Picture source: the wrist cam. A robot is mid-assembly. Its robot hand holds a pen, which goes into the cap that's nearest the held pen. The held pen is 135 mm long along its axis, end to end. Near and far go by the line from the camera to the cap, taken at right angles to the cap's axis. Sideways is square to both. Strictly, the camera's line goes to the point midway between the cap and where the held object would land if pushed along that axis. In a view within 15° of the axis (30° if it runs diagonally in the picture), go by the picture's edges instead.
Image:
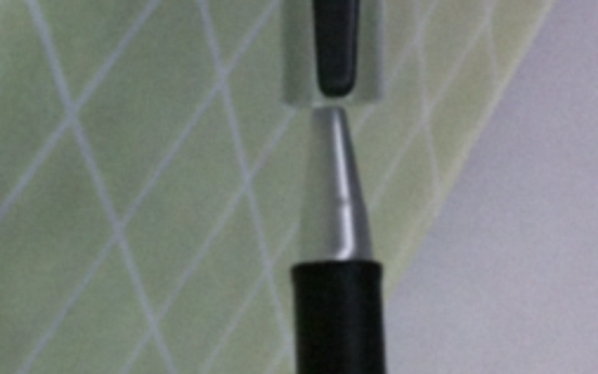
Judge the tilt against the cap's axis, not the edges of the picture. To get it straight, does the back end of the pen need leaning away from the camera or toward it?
Away from the camera
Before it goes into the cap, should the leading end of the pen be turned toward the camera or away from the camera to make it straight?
toward
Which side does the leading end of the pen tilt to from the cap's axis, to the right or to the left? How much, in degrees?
Left, 2°
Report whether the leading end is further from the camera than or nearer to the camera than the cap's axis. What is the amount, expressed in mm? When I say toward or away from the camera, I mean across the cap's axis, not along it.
Unclear from this view: somewhere between 4.0 mm nearer and 10.0 mm further. I'd look again from closer, or from another side.
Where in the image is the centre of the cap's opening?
x=331, y=104
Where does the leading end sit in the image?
x=328, y=109
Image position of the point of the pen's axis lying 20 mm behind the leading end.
x=337, y=312
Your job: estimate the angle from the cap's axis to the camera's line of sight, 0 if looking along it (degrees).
86°
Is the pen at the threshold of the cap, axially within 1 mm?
Yes
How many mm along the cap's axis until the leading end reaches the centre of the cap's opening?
0.5 mm
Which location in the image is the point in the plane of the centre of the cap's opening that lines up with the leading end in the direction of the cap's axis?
x=328, y=104
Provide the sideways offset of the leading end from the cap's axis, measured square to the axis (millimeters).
0.4 mm
